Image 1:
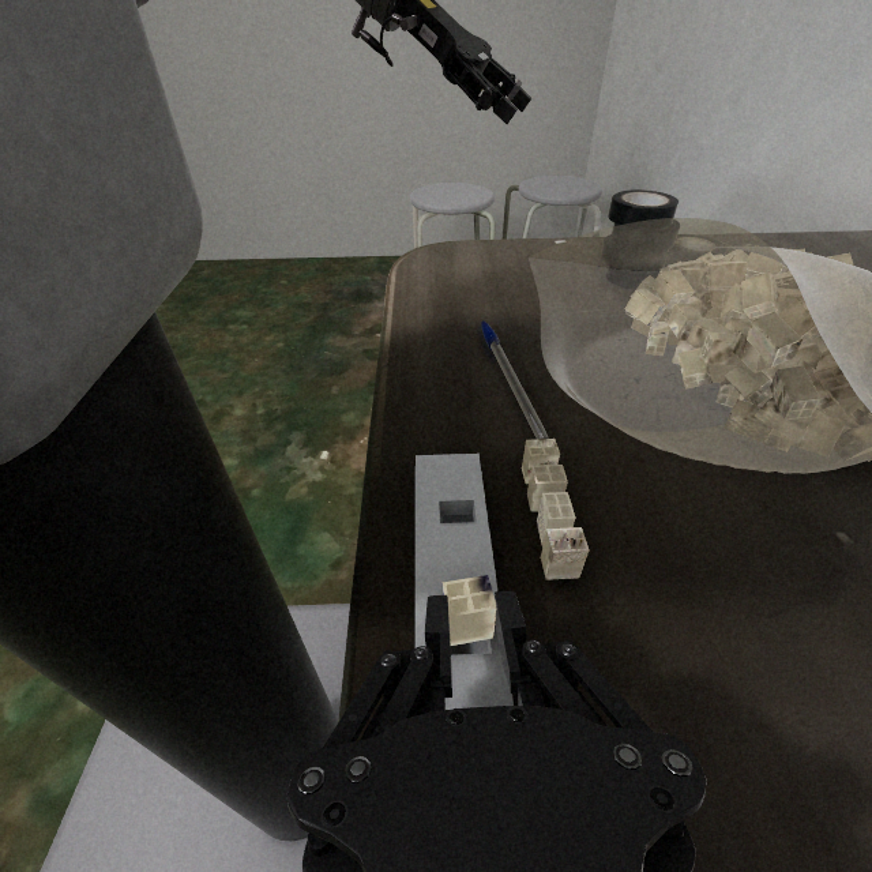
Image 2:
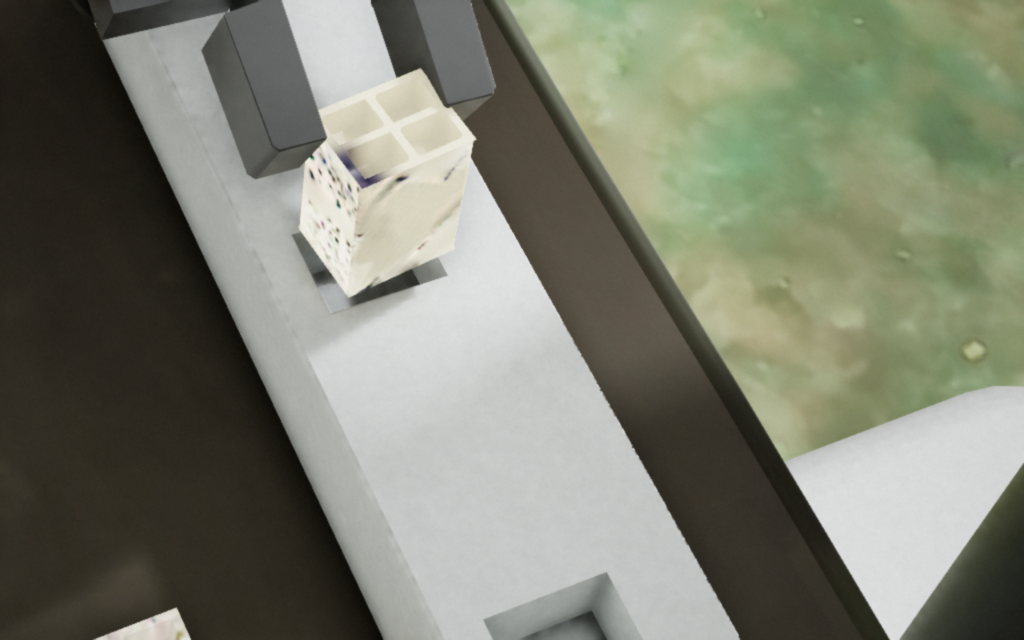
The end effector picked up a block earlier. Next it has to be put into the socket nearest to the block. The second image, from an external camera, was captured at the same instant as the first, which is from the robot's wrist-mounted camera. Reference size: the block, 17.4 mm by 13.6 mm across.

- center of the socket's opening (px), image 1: (467, 636)
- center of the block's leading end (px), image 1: (467, 625)
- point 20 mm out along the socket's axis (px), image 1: (469, 612)
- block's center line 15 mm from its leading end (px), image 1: (468, 607)
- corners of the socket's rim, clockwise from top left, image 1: (444, 620), (487, 618), (491, 653), (446, 655)
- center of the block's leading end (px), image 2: (376, 237)
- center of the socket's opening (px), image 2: (369, 255)
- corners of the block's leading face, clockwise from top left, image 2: (297, 226), (403, 180), (455, 248), (348, 297)
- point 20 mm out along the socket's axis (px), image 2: (380, 169)
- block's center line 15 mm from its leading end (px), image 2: (386, 170)
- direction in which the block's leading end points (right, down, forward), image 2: [-0.14, 0.56, 0.82]
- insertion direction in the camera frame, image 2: [-0.13, 0.54, 0.83]
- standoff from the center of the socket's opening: 6 mm
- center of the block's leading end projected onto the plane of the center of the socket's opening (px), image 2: (373, 263)
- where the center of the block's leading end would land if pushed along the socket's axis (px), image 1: (467, 632)

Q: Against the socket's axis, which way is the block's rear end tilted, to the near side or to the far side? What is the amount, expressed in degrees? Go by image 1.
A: near side, 1.0°

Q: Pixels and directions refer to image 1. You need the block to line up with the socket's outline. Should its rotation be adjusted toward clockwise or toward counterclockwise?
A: It should be adjusted toward clockwise.

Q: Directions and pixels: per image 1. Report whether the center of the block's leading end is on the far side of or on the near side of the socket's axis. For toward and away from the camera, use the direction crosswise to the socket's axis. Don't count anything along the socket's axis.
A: far side

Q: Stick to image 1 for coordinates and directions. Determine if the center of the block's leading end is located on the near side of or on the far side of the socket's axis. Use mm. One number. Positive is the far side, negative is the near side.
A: +2

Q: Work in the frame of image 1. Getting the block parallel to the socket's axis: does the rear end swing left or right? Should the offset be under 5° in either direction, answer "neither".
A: neither

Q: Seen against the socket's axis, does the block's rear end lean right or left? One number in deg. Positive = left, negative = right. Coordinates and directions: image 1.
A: +0.6

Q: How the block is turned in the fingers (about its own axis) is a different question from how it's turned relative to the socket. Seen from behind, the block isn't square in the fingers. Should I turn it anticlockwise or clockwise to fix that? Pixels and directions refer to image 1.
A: clockwise

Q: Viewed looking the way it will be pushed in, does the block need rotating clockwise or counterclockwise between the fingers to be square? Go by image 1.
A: clockwise
